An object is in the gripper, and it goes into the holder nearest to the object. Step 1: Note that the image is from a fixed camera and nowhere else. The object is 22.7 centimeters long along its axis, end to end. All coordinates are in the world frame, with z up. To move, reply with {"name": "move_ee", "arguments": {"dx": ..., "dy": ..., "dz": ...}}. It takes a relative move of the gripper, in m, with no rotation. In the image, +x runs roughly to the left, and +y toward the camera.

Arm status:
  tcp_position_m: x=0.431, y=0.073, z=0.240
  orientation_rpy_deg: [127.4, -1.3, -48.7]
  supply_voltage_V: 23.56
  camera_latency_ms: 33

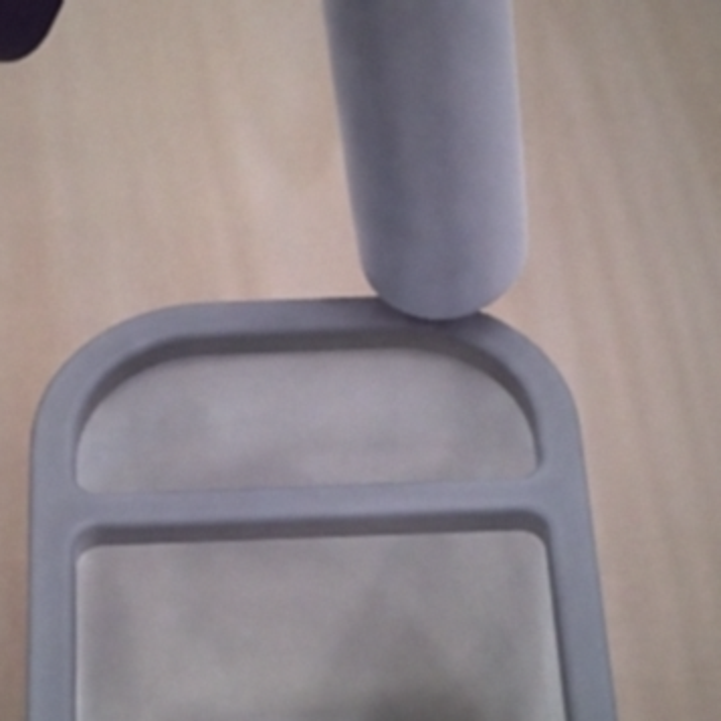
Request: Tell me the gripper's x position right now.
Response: 0.431 m
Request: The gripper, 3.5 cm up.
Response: {"name": "move_ee", "arguments": {"dx": 0.000, "dy": 0.000, "dz": 0.035}}
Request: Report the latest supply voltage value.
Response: 23.56 V
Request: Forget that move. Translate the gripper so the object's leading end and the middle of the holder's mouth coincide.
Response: {"name": "move_ee", "arguments": {"dx": 0.021, "dy": 0.023, "dz": -0.005}}
